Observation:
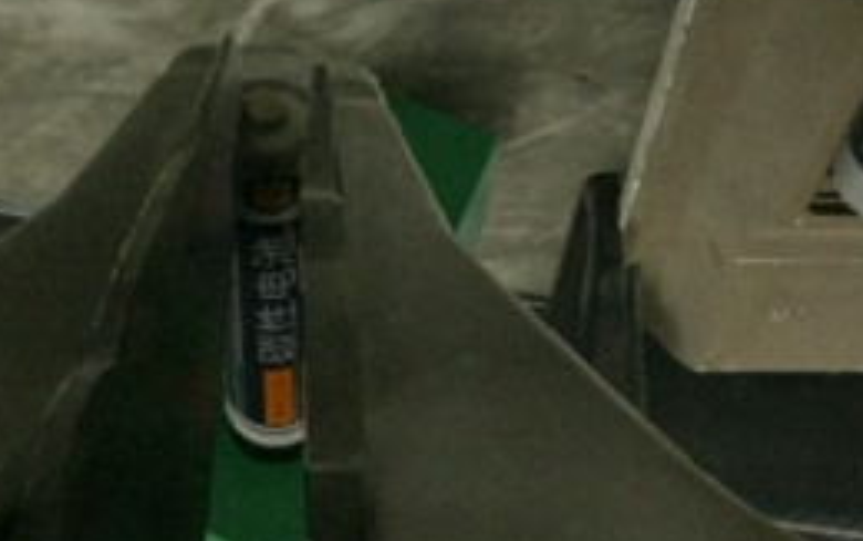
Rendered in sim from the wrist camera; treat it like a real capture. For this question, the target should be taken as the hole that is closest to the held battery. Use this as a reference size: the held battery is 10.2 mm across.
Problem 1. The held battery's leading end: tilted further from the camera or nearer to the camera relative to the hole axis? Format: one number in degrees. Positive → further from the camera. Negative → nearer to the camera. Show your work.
If it were straight, the held battery would be seen about 20° from end-on
It's seen about 32° from end-on
Its tail end leans 32 - 20 = 12° further from the camera, so its leading end points nearer to the camera
Answer: -12
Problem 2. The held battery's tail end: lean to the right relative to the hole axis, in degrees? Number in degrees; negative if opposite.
0
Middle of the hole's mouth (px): (277, 409)
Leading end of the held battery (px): (277, 402)
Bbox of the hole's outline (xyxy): [224, 357, 330, 464]
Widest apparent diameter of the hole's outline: 108 px
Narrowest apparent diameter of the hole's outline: 105 px
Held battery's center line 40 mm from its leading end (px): (267, 137)
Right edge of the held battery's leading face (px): (327, 399)
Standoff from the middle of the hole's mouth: 3.2 mm
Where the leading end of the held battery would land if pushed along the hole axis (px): (277, 413)
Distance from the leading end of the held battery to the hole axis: 0.4 mm
